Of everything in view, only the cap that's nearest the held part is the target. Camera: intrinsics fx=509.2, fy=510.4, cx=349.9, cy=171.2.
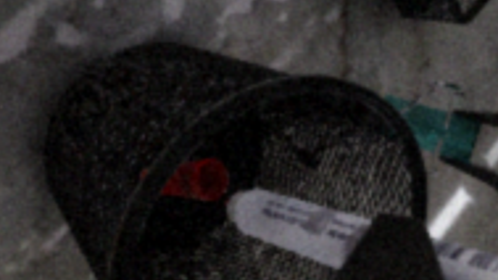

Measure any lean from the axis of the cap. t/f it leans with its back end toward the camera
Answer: true
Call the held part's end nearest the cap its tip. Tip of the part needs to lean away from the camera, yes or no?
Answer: No
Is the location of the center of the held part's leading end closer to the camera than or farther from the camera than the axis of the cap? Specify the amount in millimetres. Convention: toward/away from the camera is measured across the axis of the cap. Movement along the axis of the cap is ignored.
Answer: 5 mm closer
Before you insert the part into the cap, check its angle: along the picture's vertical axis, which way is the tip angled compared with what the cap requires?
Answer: Up
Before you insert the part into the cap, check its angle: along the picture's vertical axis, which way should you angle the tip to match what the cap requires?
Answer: Down
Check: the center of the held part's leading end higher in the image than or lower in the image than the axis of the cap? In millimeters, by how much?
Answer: 8 mm lower
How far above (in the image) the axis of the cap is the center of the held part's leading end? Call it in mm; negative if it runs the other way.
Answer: -8
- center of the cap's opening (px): [213, 179]
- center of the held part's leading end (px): [225, 202]
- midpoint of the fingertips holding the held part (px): [416, 233]
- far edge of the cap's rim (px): [227, 179]
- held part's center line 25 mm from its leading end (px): [274, 218]
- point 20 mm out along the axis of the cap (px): [258, 178]
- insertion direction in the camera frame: [-0.85, 0.02, 0.52]
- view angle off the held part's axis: 35 degrees
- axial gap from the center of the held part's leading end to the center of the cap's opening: 10 mm
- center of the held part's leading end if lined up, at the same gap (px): [236, 178]
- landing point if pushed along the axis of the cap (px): [202, 202]
